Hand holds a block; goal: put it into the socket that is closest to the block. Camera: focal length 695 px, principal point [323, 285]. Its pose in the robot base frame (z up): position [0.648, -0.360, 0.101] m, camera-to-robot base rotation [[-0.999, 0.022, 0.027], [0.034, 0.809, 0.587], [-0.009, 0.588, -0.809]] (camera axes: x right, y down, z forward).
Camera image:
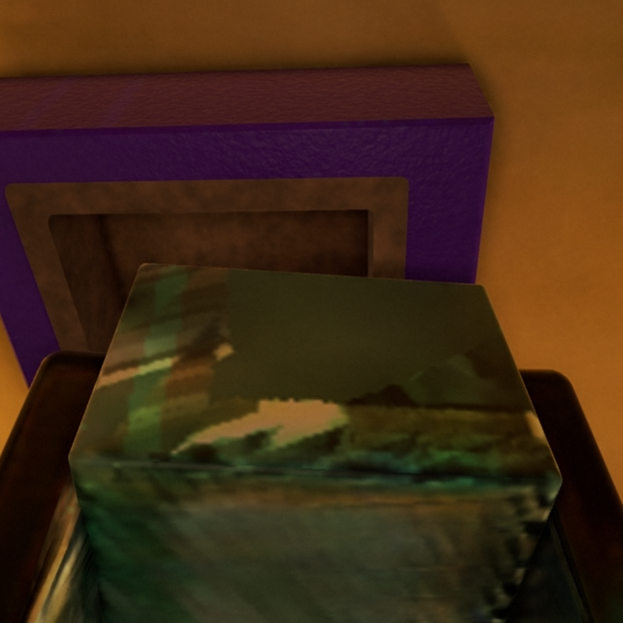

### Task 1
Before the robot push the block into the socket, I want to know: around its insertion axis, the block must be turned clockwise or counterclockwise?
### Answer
Counterclockwise
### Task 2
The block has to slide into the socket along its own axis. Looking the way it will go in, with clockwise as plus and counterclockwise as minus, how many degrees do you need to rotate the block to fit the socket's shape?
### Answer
-6°
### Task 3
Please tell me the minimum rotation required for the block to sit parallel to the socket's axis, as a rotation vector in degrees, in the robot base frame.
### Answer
[-1, 1, 0]
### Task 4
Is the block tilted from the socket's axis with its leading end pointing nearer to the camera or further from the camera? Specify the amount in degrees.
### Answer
1 degree further
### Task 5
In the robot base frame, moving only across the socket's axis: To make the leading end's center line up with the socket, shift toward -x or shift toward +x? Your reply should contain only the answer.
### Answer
+x
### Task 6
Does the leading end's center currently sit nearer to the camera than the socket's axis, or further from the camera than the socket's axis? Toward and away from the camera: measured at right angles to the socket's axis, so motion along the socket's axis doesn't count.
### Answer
nearer
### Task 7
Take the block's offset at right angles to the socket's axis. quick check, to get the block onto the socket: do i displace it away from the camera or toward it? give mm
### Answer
away from the camera, 8 mm
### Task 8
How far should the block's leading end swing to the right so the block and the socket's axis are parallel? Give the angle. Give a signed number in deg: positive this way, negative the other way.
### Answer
1
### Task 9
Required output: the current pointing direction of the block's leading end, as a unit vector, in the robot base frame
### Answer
[0.02, 0.02, -1.00]
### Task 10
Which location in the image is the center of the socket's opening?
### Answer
[228, 344]
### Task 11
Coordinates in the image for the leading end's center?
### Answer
[304, 402]
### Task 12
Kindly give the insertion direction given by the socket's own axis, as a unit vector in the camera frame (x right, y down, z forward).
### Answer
[0.01, -0.59, 0.81]
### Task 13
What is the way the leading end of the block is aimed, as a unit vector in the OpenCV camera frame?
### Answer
[-0.01, -0.57, 0.82]
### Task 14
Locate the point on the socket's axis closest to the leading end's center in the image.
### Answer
[211, 436]
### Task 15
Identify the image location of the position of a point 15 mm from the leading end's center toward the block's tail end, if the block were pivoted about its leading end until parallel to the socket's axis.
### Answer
[300, 503]
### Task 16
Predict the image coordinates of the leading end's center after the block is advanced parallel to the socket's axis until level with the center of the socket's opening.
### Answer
[308, 311]
